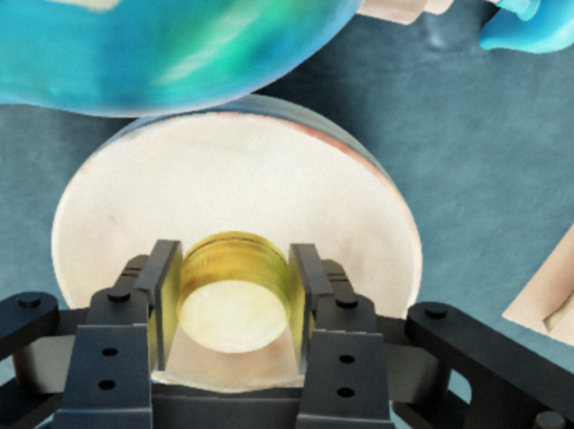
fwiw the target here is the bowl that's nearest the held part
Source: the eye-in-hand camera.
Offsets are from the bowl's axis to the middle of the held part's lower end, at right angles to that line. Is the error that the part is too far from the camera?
No

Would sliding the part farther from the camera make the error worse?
No

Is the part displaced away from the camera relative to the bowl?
No

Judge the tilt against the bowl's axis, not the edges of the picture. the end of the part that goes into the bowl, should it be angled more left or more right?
right

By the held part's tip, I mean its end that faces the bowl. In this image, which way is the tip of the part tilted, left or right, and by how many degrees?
Left, 4 degrees

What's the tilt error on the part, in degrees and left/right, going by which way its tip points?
4° left
